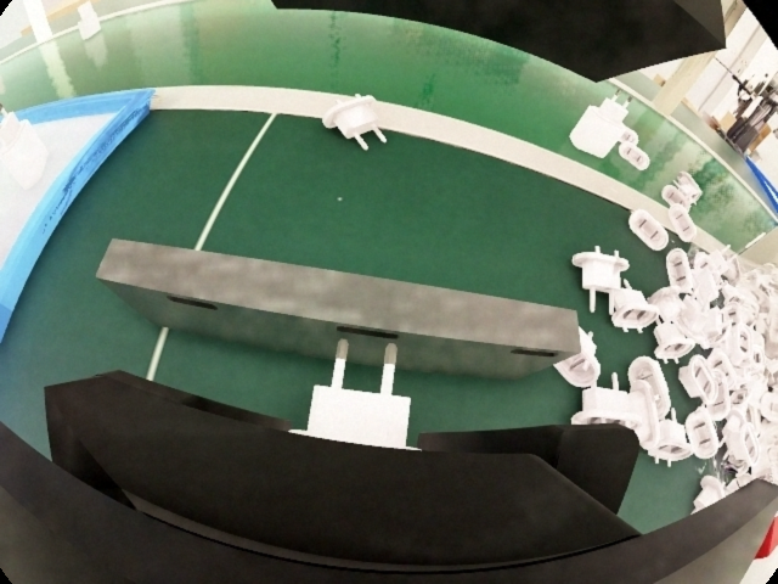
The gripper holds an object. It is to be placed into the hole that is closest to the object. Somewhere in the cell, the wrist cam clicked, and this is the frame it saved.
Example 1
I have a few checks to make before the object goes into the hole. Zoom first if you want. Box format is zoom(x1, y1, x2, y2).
zoom(230, 310, 420, 500)
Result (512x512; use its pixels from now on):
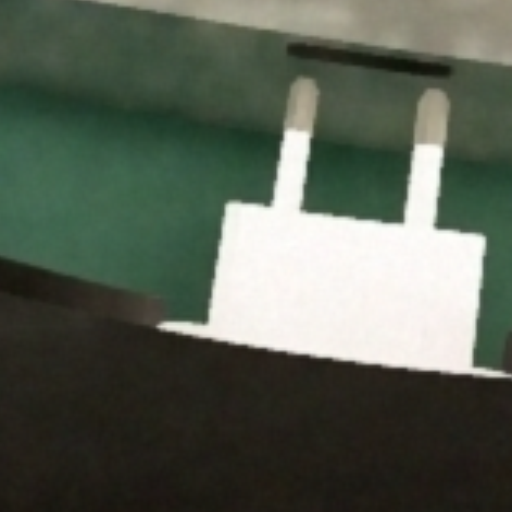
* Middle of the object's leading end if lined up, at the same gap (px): (366, 84)
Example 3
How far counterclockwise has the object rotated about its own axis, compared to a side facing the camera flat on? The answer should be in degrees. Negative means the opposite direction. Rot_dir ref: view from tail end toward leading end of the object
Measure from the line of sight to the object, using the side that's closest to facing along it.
+16
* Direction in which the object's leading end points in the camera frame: [0.12, -0.93, 0.34]
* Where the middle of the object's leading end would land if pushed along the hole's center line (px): (372, 61)
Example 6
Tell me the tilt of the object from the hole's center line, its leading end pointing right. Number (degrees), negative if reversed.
+1
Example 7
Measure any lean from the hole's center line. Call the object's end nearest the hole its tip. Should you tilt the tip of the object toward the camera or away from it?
away
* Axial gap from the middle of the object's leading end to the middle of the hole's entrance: 3.3 mm
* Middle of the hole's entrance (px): (369, 61)
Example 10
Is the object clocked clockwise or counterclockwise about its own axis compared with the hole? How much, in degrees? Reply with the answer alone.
Counterclockwise, 19 degrees
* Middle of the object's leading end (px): (369, 84)
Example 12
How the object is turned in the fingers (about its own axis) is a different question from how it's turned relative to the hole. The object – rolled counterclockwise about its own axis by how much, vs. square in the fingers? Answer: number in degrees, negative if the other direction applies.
+18
